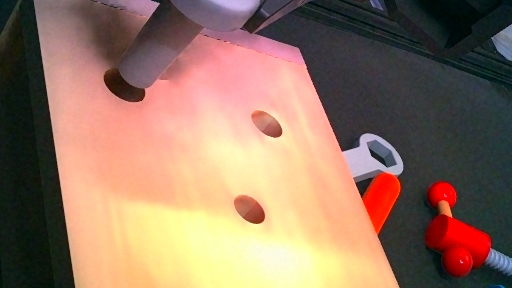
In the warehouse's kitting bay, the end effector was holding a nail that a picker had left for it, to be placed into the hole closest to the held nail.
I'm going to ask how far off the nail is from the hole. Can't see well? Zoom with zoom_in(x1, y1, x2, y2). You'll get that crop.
zoom_in(80, 0, 250, 170)
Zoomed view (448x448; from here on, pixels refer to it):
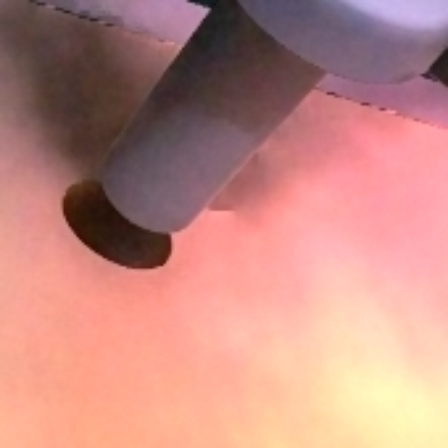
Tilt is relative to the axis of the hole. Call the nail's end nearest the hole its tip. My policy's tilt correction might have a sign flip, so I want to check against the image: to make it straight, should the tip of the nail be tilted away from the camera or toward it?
The tip should be tilted toward the camera.
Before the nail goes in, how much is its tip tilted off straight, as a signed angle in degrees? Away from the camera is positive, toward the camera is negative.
+9°
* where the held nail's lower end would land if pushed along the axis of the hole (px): (123, 227)
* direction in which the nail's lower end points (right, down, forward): [-0.55, 0.51, 0.66]
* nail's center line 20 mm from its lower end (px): (222, 97)
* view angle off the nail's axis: 47°
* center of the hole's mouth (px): (117, 224)
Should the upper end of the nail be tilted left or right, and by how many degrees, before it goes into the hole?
Left, 4 degrees
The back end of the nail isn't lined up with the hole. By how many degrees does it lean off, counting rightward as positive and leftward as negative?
+4°
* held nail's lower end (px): (148, 189)
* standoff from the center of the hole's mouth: 7.2 mm
